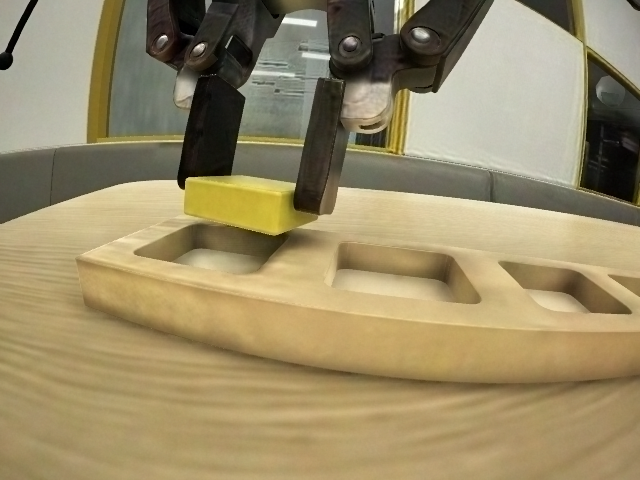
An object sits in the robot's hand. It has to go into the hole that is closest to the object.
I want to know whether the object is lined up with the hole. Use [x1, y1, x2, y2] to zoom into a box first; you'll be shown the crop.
[10, 90, 380, 460]
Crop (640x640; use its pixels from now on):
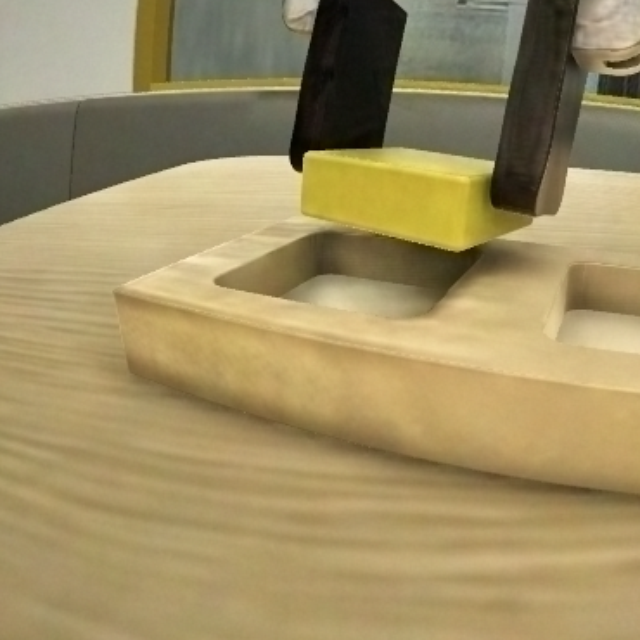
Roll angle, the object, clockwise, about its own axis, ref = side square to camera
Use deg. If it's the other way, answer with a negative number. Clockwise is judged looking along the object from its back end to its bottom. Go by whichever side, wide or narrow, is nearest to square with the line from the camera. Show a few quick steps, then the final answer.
Across its bottom, its midline runs from [351, 205] to [502, 238]
Square to the camera, that would run from [332, 213] to [509, 228]
So it's rolled about 31° clockwise
Answer: 31
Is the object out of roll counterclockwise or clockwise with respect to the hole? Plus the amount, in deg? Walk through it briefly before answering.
Across its bottom, its midline runs from [351, 205] to [502, 238]
Matched to the hole, that would run from [342, 208] to [508, 235]
So it's rolled about 11° clockwise
Answer: 11° clockwise
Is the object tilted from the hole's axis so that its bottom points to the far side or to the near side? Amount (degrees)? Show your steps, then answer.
Bottom at [420, 220]
10 mm back along its center line: [426, 164]
If it were straight, that would be at [422, 164]
The difference has a component of 0.1 px to the far side
At about 0.78 px/mm, that's 0.1 / 0.78 = 0.1 mm
Its back end leans asin(0.1 / 10) = 1° that way, so its bottom points to the near side
Answer: 1° to the near side
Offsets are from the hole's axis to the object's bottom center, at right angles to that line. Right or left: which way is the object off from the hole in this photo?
It's off to the right.
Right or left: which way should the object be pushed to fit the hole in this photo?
It should be pushed to the left.
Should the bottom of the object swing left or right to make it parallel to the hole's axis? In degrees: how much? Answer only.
4° right
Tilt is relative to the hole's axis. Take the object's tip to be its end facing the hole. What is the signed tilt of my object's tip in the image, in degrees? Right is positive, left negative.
-4°
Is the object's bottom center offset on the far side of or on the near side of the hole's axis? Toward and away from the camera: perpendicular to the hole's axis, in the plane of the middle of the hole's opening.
Far side
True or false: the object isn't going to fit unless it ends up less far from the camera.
True
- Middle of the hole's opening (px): [356, 264]
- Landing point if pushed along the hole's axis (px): [419, 250]
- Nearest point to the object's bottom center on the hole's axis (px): [355, 231]
